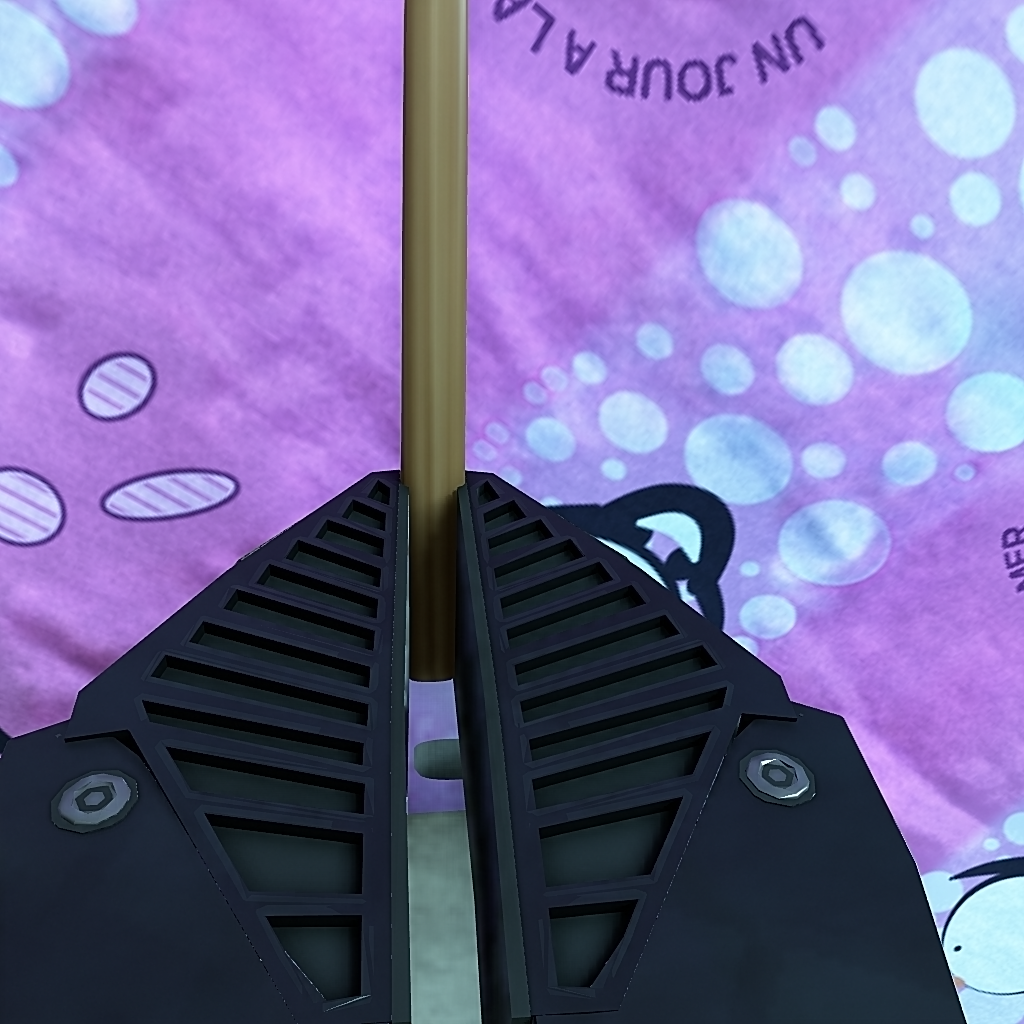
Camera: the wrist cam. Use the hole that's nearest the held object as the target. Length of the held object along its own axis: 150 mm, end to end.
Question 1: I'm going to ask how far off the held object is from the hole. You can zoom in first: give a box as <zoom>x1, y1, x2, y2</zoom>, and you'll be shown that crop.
<zoom>190, 470, 610, 890</zoom>
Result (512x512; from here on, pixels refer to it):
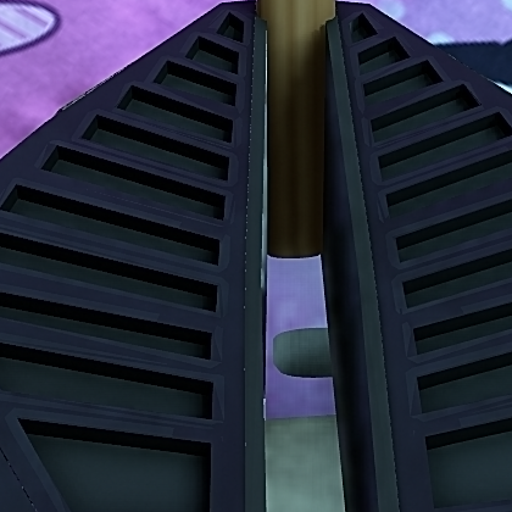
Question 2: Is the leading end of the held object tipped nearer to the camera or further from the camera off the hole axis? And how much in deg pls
nearer, 4.2°
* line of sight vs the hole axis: 50.1°
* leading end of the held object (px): [294, 250]
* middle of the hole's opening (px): [321, 351]
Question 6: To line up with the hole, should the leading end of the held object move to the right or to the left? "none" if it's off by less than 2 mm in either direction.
right
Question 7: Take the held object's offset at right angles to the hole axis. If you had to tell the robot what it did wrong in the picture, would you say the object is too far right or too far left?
I'd say it's too far left.
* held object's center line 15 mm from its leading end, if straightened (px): [294, 120]
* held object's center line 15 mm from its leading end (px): [295, 115]
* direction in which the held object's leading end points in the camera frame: [-0.04, 0.93, 0.36]
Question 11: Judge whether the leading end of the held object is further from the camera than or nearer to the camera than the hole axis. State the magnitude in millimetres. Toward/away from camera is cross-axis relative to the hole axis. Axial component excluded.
0 mm
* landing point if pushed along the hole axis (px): [293, 349]
